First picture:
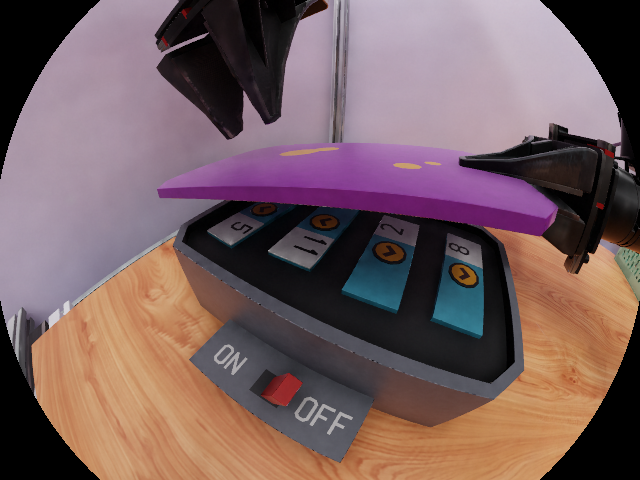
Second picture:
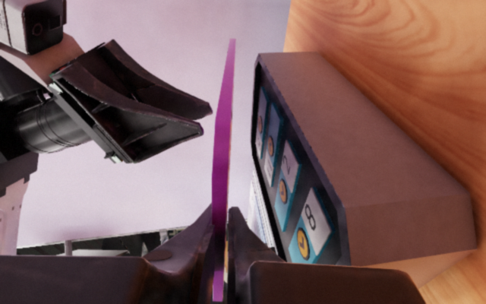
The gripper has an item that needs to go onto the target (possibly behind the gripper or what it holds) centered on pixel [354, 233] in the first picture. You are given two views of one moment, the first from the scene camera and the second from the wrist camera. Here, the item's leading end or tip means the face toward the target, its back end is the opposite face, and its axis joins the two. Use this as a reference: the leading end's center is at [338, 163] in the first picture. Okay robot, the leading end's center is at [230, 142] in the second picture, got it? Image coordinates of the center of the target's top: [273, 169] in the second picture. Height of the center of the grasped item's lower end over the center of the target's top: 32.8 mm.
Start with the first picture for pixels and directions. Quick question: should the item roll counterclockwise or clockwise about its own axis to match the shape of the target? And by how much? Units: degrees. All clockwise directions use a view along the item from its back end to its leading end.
7 degrees clockwise
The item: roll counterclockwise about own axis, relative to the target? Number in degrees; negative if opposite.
7
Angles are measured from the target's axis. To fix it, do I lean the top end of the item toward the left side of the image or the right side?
Right side
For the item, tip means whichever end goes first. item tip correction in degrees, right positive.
-7
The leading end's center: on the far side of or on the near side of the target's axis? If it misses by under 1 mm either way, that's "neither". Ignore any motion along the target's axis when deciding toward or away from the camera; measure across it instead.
far side
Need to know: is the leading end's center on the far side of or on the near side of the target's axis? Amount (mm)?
21.3 mm to the far side
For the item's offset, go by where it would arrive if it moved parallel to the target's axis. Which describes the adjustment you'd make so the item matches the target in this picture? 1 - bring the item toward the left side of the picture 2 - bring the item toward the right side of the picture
2
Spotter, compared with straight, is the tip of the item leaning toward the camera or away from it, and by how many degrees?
Toward the camera, 5°
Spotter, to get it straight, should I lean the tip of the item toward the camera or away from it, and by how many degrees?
Away from the camera, 5°
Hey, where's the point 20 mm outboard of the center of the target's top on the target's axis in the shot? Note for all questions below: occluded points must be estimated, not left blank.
[358, 201]
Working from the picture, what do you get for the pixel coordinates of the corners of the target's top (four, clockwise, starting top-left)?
[161, 237], [283, 170], [500, 233], [524, 406]
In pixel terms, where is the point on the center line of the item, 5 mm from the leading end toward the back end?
[337, 155]
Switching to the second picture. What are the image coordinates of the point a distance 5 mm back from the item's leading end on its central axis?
[224, 142]
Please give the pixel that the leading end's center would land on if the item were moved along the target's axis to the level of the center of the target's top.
[269, 139]
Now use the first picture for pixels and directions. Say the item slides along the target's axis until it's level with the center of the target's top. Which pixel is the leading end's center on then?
[334, 213]
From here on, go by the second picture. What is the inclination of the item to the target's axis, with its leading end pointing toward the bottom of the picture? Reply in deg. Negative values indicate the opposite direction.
8
